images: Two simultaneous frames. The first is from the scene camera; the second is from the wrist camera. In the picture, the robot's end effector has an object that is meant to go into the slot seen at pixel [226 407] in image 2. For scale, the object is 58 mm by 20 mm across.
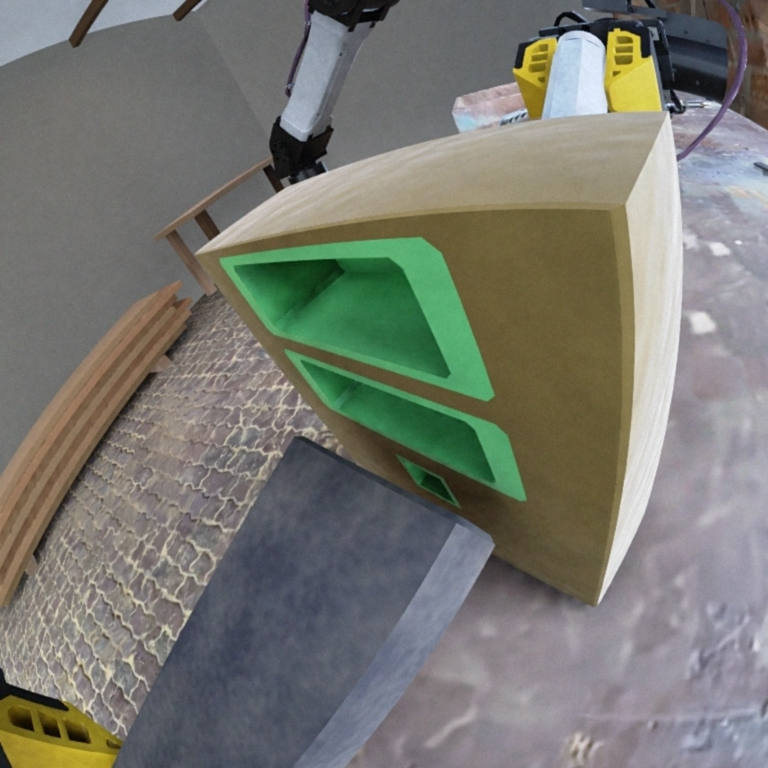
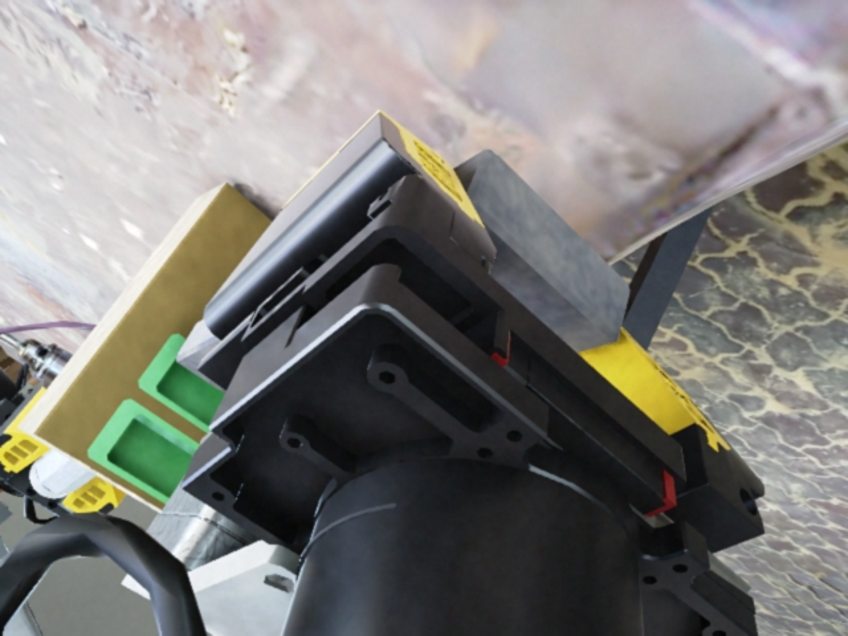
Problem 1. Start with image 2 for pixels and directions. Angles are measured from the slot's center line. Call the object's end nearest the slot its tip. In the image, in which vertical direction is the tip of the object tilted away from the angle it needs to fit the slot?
Down
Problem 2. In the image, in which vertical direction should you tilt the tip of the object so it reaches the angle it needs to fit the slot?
Up
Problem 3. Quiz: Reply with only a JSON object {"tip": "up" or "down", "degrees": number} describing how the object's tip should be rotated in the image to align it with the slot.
{"tip": "up", "degrees": 11}
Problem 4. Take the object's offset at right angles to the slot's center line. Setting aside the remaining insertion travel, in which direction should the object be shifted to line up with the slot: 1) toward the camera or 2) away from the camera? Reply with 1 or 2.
1
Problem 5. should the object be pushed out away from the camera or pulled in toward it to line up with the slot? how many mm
pulled in toward the camera, 1.7 mm
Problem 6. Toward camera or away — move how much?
1.7 mm toward the camera.
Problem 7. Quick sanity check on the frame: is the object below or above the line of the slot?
Above
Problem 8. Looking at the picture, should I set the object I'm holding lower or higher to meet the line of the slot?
lower
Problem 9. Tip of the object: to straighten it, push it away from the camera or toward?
Away
